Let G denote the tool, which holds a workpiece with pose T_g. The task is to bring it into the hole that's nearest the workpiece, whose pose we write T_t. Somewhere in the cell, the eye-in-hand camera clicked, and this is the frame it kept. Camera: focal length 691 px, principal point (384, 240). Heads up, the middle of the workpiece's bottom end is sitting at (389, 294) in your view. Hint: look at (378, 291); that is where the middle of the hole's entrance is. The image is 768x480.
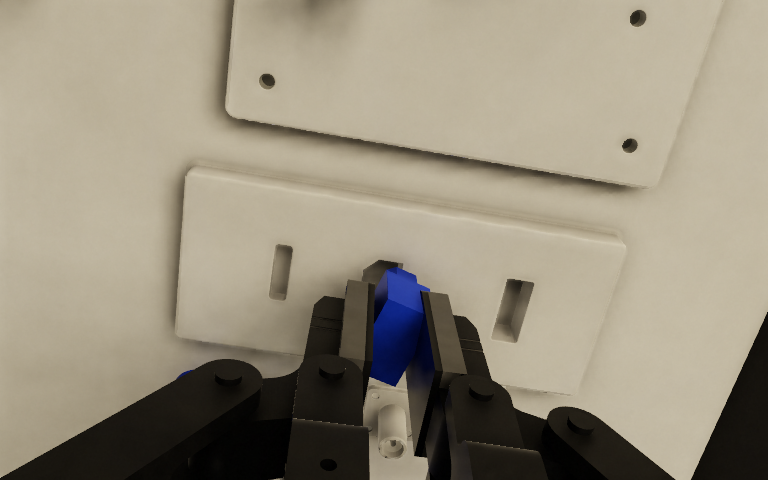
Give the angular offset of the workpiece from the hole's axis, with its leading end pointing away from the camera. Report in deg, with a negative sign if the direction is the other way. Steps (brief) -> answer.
Leading end at (389, 294)
20 mm back along its center line: (391, 332)
If it were straight, that would be at (390, 333)
The difference has a component of 0.9 px towards the camera
At about 3.54 px/mm, that's 0.9 / 3.54 = 0.3 mm
Its rear end leans asin(0.3 / 20) = 1° that way, so its leading end points away from the camera
Answer: 1
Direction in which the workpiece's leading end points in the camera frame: [-0.02, -0.39, 0.92]
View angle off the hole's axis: 28 degrees
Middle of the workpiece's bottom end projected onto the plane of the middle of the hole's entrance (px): (389, 292)
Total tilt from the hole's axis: 1 degree
